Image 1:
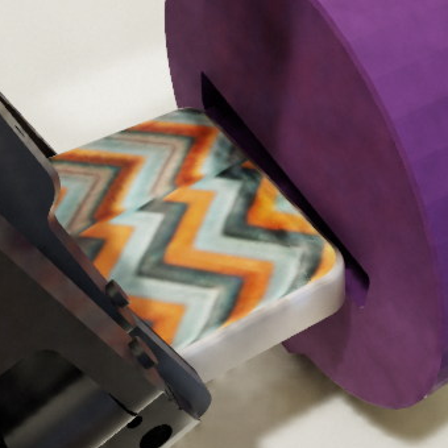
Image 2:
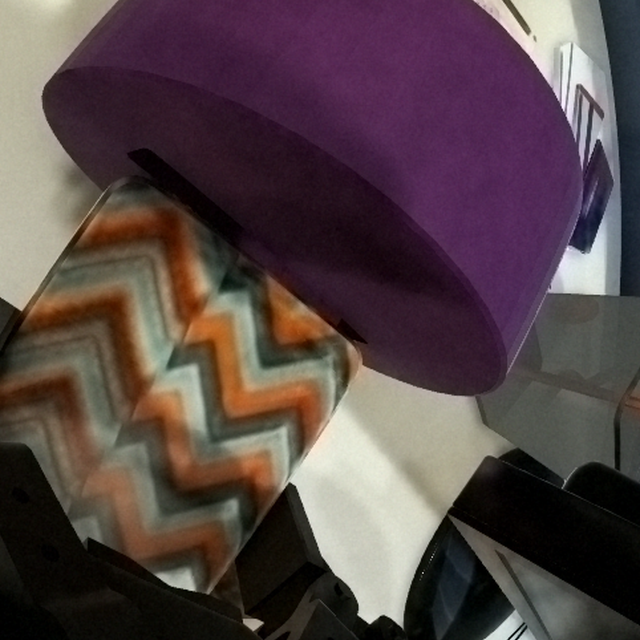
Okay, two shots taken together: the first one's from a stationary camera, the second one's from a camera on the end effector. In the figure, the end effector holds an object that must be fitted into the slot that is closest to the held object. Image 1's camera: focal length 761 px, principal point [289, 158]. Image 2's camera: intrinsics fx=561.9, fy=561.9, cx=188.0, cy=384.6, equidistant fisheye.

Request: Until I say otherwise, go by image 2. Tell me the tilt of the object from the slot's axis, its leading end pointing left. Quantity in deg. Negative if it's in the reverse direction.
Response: -1
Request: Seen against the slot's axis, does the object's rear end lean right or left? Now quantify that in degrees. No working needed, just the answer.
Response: left, 1 degree
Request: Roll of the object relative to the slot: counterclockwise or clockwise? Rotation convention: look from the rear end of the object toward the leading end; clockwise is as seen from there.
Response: counterclockwise
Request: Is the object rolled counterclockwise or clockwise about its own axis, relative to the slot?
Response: counterclockwise
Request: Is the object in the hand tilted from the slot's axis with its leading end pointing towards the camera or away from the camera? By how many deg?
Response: 0 degrees
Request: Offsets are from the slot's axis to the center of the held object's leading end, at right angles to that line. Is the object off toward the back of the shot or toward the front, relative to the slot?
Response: Toward the back
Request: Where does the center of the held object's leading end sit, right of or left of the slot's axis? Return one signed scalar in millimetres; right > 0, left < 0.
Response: -0.2
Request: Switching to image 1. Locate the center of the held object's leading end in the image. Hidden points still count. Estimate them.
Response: [268, 190]
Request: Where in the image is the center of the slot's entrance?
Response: [275, 180]
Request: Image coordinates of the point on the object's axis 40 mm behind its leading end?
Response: [127, 253]
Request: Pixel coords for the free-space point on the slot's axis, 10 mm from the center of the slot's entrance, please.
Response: [242, 195]
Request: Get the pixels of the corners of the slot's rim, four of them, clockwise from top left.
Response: [200, 68], [370, 278], [362, 312], [202, 106]
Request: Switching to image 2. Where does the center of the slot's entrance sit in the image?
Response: [260, 255]
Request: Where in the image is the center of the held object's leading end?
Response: [253, 264]
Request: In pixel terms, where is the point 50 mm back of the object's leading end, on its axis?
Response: [141, 430]
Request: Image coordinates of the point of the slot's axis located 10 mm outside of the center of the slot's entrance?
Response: [238, 287]
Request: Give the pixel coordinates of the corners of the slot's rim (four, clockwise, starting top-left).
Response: [123, 153], [146, 146], [370, 345], [336, 334]
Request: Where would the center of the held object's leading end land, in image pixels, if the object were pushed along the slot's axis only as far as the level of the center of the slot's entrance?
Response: [258, 256]
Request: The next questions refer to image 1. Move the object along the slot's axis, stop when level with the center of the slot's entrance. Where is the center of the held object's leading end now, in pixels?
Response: [276, 186]
